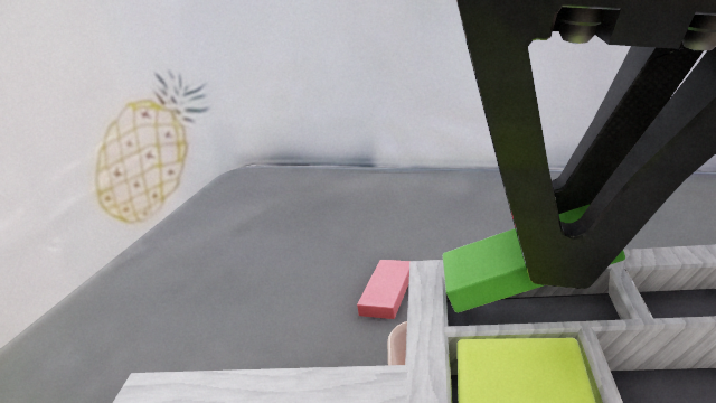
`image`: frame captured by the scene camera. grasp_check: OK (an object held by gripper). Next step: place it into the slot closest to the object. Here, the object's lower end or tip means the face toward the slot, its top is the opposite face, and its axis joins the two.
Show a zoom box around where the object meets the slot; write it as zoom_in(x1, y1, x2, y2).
zoom_in(310, 13, 700, 403)
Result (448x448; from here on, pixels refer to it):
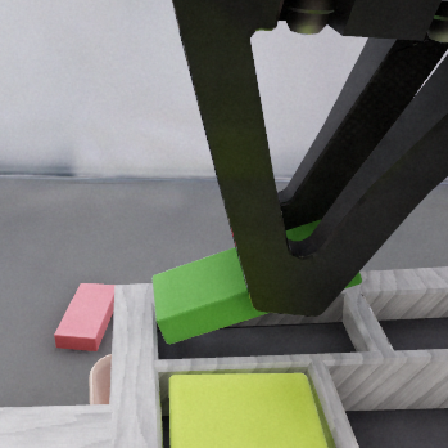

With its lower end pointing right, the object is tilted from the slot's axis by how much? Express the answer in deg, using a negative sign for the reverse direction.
17.2

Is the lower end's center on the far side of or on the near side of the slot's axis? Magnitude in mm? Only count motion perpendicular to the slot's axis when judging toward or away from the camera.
0.3 mm to the far side
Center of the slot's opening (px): [254, 325]
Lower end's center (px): [254, 292]
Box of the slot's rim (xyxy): [153, 294, 373, 358]
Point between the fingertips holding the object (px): [276, 280]
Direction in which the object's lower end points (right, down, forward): [0.42, 0.82, 0.38]
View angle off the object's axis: 55.5°
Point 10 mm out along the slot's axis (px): [253, 288]
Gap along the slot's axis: 8.7 mm
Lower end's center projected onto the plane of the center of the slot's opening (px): [254, 324]
